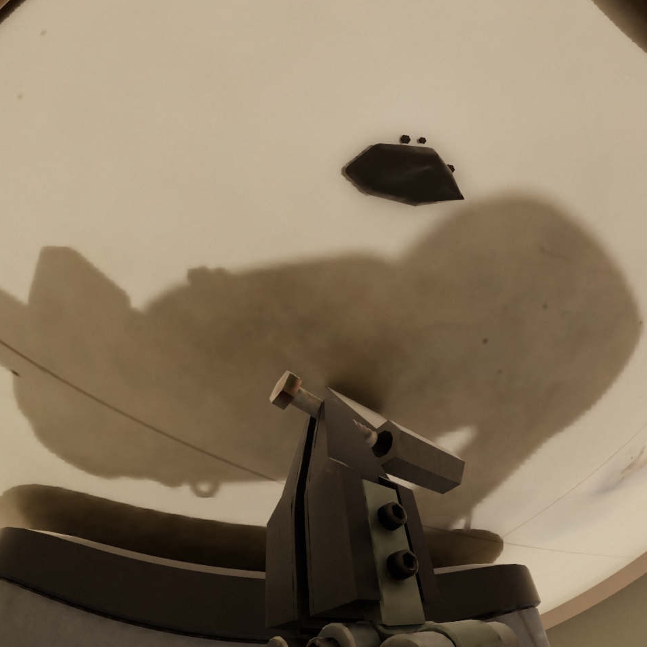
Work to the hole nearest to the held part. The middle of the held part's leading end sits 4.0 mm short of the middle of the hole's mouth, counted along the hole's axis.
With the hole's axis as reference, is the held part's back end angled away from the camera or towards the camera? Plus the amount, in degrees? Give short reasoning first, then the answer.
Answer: If it were straight, the held part would be seen about 54° from end-on
It's seen about 60° from end-on
Its back end leans 60 - 54 = 6° away from the camera, so its leading end points towards the camera
=> 6° away
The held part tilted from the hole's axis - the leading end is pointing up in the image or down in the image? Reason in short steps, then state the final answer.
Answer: Leading end at [372, 440]
30 mm back along its center line: [289, 392]
If it were straight, that would be at [289, 401]
The difference has a component of 8.0 px up in the image
At about 3.68 px/mm, that's 8.0 / 3.68 = 2.2 mm
Its back end leans asin(2.2 / 30) = 4° that way, so its leading end points down in the image
=> Down
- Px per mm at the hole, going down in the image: 3.2
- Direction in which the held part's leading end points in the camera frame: [0.81, 0.52, 0.27]
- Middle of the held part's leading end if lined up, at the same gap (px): [373, 439]
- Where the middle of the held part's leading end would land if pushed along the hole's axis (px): [381, 444]
